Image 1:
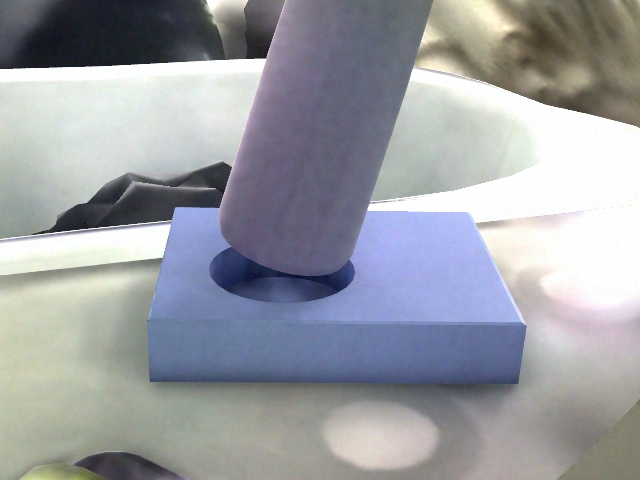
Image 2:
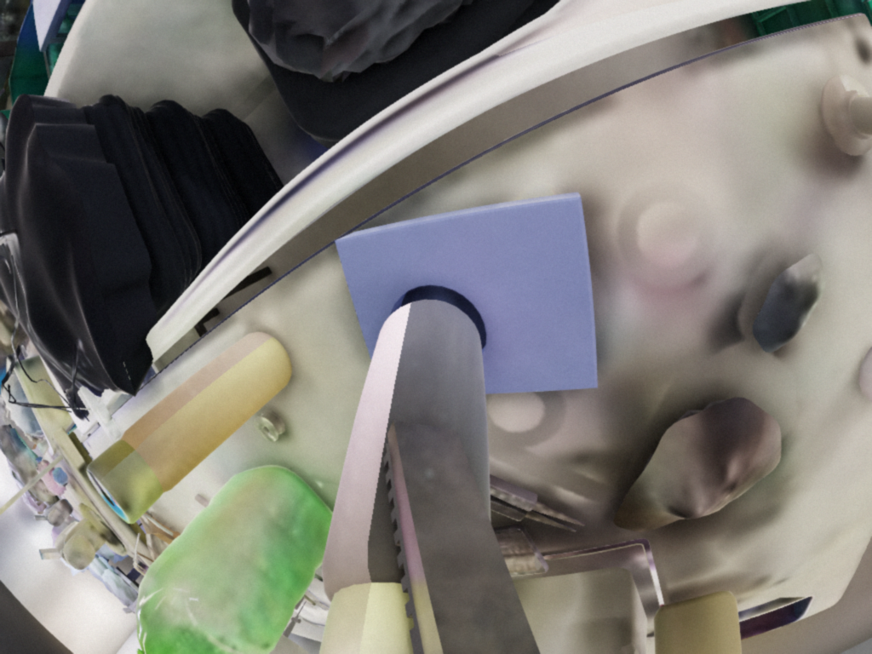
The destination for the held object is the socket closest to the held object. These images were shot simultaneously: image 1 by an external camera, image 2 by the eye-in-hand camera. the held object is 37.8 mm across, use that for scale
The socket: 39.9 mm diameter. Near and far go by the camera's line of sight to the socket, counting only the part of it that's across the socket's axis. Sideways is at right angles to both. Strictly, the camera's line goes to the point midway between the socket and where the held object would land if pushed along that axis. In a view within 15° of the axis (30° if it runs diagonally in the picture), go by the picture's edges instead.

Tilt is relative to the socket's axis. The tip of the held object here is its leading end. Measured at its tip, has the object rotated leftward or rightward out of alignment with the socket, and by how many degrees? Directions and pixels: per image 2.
Leftward, 13°
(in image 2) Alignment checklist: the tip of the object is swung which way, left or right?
left
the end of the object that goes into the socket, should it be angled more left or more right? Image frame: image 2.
right
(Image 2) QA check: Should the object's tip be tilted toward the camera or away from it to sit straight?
The tip should be tilted 8° toward the camera.
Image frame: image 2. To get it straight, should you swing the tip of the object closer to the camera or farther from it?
closer
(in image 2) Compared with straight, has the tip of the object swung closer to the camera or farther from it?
farther
